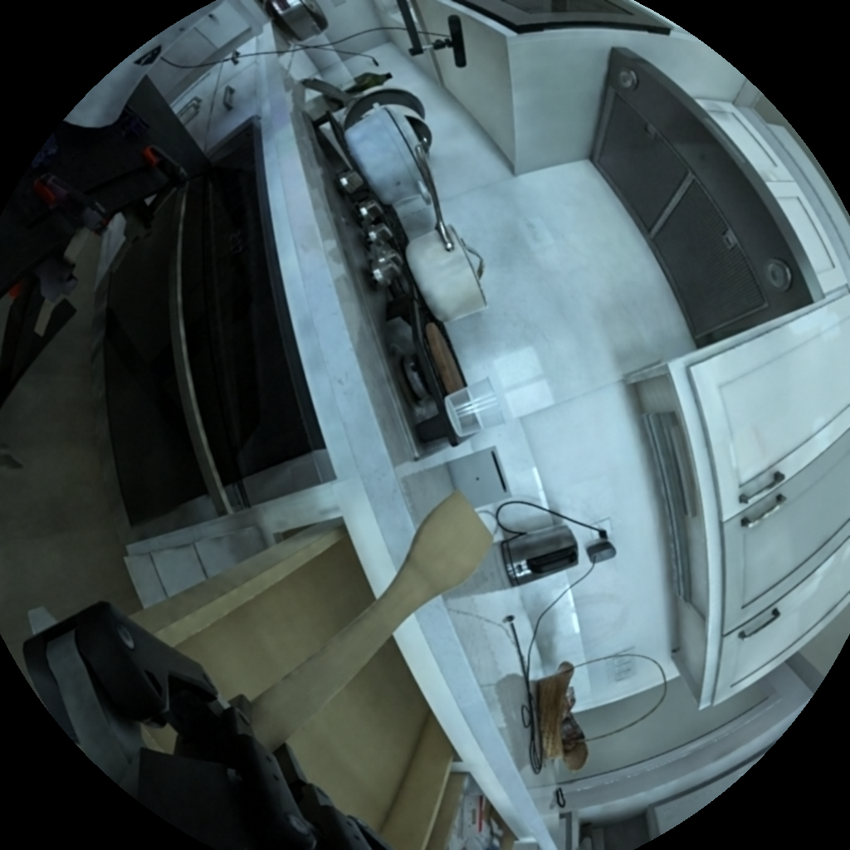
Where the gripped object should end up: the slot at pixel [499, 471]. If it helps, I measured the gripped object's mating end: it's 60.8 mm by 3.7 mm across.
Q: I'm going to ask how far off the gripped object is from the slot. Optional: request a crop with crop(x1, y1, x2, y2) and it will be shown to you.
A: crop(260, 400, 590, 730)
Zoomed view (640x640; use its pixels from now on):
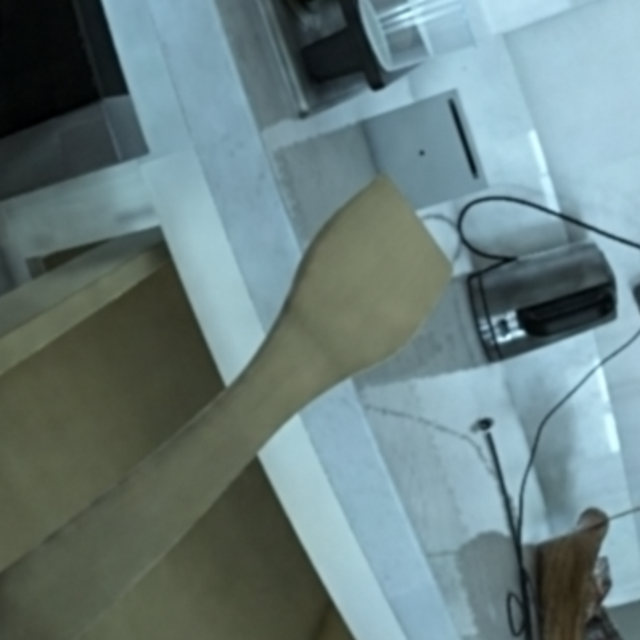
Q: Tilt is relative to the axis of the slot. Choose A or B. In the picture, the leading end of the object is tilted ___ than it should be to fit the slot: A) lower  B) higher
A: B
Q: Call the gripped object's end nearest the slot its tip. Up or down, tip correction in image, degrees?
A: Down 14.7°
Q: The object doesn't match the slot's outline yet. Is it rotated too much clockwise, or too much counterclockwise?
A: It's rotated too much counterclockwise.
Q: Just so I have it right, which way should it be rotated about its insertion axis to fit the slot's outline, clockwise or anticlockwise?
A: Clockwise
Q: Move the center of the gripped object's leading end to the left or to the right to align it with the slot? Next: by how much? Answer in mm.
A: right, 9.2 mm
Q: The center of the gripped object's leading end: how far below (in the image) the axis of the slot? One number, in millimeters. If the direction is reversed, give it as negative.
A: +15.9
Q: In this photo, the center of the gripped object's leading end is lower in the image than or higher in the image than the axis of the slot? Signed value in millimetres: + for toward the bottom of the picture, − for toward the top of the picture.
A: +15.9
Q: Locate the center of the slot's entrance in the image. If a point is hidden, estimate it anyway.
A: [463, 139]
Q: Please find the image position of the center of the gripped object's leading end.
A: [419, 220]
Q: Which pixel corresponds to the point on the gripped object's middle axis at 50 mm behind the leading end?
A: [374, 274]
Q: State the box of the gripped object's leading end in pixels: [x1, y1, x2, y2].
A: [384, 173, 454, 266]
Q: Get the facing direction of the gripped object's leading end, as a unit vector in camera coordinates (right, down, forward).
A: [0.49, -0.22, 0.84]
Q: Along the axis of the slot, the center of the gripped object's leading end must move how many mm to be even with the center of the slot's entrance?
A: Unclear when looking along the axis: roughly 196 to 250 mm. A look from the side would help.
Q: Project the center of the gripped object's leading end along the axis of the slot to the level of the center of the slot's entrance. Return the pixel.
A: [452, 157]
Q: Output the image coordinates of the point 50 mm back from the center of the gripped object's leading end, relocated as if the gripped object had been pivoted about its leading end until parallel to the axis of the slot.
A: [404, 248]
